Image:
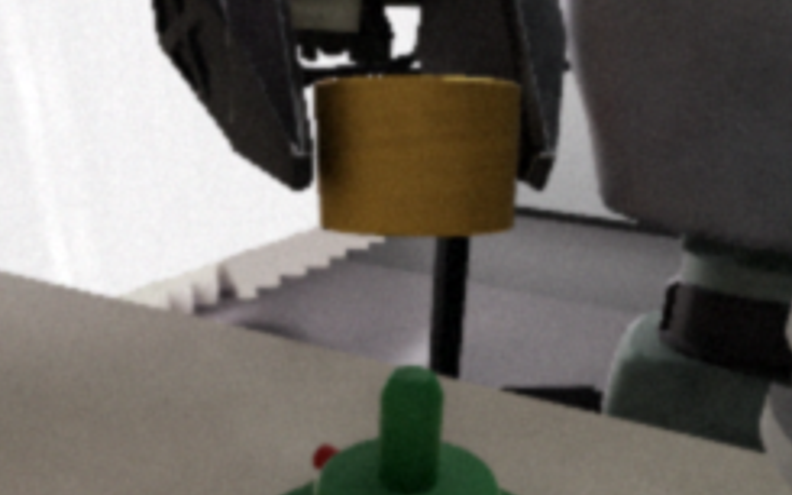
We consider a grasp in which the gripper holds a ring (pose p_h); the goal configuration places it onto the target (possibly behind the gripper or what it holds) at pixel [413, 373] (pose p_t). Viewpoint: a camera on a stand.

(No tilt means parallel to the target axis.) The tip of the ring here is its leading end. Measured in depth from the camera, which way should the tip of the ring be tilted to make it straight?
Away from the camera
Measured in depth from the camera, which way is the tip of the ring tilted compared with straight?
Toward the camera
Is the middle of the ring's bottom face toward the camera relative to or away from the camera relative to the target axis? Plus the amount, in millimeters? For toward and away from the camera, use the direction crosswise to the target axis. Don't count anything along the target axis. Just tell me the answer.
7.3 mm away
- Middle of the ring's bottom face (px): [416, 226]
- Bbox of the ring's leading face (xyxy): [318, 217, 514, 237]
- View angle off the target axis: 66 degrees
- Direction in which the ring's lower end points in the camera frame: [-0.01, 0.93, 0.36]
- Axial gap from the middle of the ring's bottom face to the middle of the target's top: 18.2 mm
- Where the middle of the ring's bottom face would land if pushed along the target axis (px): [410, 352]
